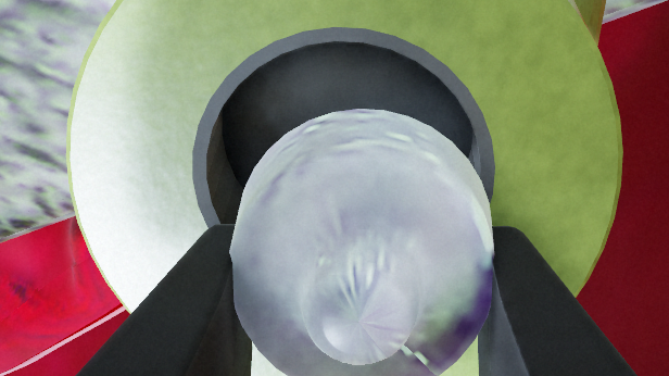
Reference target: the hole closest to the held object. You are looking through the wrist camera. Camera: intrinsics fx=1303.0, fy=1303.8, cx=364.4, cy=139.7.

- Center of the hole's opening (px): (343, 173)
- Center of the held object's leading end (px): (364, 226)
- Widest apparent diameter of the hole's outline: 275 px
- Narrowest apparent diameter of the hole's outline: 252 px
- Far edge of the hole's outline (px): (335, 295)
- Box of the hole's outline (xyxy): [206, 41, 480, 295]
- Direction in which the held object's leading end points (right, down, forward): [0.02, -0.28, 0.96]
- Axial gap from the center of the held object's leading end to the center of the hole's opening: 12.3 mm
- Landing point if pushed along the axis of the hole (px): (367, 174)
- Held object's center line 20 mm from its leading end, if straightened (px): (359, 336)

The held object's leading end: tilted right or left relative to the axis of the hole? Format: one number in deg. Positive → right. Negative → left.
0

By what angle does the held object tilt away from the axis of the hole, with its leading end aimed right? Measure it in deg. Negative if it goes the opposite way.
0

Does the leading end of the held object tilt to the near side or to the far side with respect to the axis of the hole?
Far side

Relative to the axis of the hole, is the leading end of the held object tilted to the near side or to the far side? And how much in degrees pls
Far side, 5 deg
